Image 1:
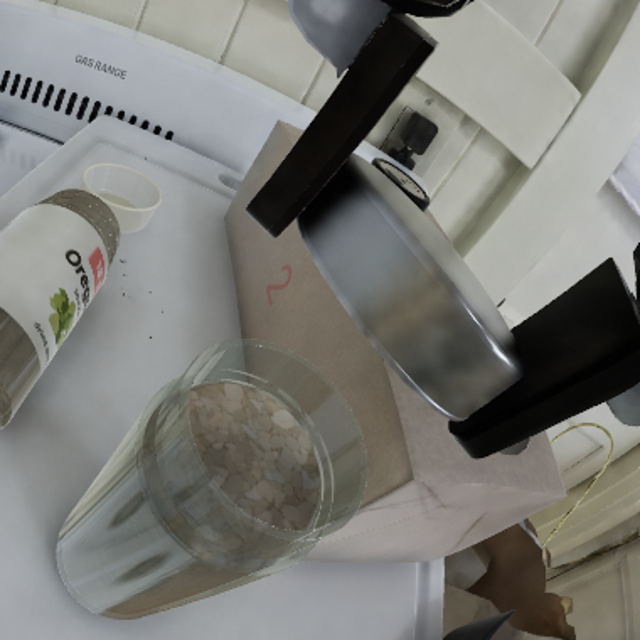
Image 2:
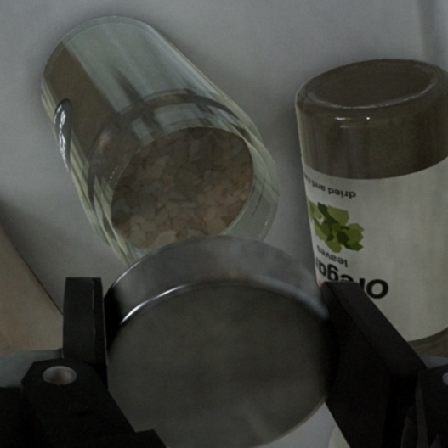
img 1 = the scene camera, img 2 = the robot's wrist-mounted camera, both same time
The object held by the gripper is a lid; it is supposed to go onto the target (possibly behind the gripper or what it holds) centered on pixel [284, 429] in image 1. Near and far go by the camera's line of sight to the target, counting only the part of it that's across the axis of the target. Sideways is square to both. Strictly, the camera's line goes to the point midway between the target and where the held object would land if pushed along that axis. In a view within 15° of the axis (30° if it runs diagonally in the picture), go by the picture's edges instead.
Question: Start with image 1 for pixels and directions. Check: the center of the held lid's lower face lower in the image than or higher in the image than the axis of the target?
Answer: higher

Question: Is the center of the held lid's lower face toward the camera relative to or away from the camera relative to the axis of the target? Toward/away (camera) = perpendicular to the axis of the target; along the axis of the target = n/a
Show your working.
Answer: Image 1: leading end at (391, 303), target at (284, 429)
Image 2: leading end at (209, 327), target at (192, 205)
Let g be the gap along the axis, d the offset away from image 1's camera, and s the offset downward in image 1
s ≈ -2.5 mm
In image 1 it looks 27.1 mm out along the axis: 0.73 g + 0.69 d + 0.01 s = 27.1
In image 2 it looks -10.7 mm across the axis (right is positive): -0.76 d - 0.65 s = -10.7
Solving: g = 21.8 mm, d = 16.2 mm
Answer: away

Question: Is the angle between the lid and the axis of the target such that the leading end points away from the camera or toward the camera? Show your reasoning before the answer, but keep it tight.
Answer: Leading end at (391, 303)
10 mm back along its center line: (434, 264)
If it were straight, that would be at (428, 261)
The difference has a component of 3.1 px away from the camera
At about 1.79 px/mm, that's 3.1 / 1.79 = 1.7 mm
Its rear end leans asin(1.7 / 10) = 10° that way, so its leading end points toward the camera
Answer: toward

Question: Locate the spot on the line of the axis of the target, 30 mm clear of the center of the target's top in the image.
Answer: (406, 312)

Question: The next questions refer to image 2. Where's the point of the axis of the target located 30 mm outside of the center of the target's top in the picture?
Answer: (239, 273)

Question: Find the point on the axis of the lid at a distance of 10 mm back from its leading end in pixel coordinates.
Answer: (217, 363)

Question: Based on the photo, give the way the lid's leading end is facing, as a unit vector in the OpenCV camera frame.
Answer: [-0.02, -0.52, 0.85]

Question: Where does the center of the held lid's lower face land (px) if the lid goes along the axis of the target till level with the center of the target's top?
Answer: (179, 273)

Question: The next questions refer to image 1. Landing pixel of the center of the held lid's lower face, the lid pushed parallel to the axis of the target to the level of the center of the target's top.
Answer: (317, 380)
